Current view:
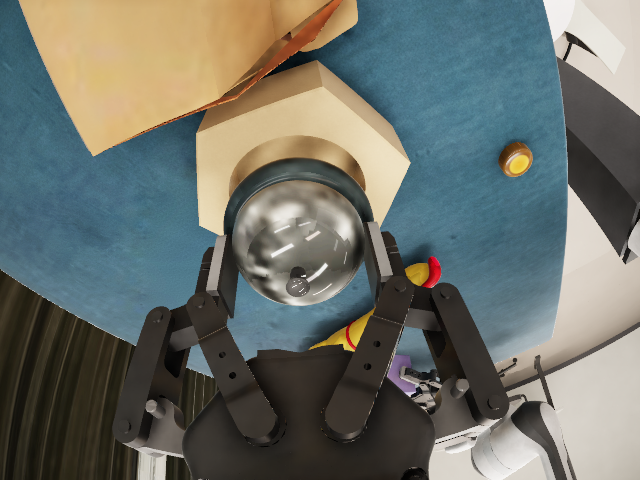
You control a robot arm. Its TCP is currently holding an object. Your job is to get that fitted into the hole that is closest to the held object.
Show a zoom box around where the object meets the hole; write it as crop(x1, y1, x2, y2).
crop(140, 140, 470, 470)
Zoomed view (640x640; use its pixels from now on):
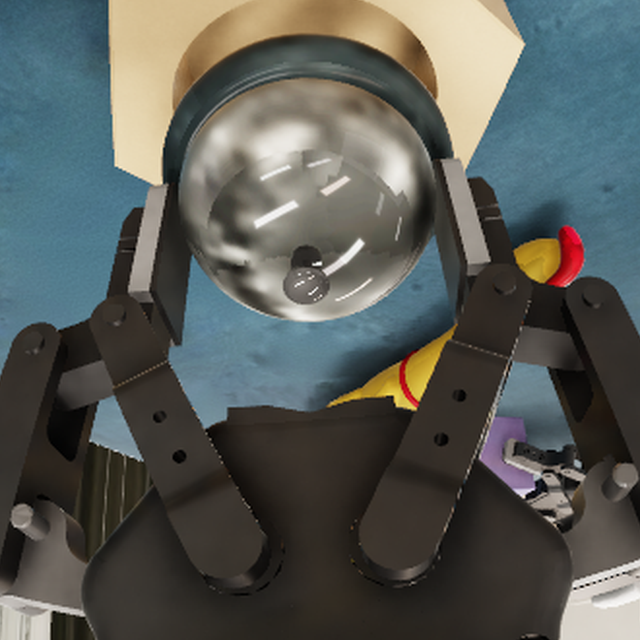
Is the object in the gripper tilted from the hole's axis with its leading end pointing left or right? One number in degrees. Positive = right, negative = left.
1
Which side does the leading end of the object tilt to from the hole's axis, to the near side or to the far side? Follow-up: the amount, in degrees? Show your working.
If it were straight, the object would be seen about 46° from end-on
It's seen about 27° from end-on
Its tail end leans 46 - 27 = 19° to the near side, so its leading end points to the far side
=> far side, 19 degrees
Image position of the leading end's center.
(307, 174)
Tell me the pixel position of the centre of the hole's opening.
(305, 106)
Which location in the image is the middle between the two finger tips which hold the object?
(306, 197)
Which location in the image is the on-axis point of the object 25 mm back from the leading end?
(307, 221)
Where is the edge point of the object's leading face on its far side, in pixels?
(311, 291)
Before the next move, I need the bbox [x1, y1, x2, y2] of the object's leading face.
[164, 31, 452, 291]
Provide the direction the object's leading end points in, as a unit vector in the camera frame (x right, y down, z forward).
[-0.05, -0.48, 0.88]
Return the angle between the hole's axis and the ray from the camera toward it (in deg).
40 degrees
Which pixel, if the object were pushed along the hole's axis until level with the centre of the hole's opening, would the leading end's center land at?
(305, 106)
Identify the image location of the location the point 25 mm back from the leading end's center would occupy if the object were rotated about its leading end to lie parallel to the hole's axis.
(310, 246)
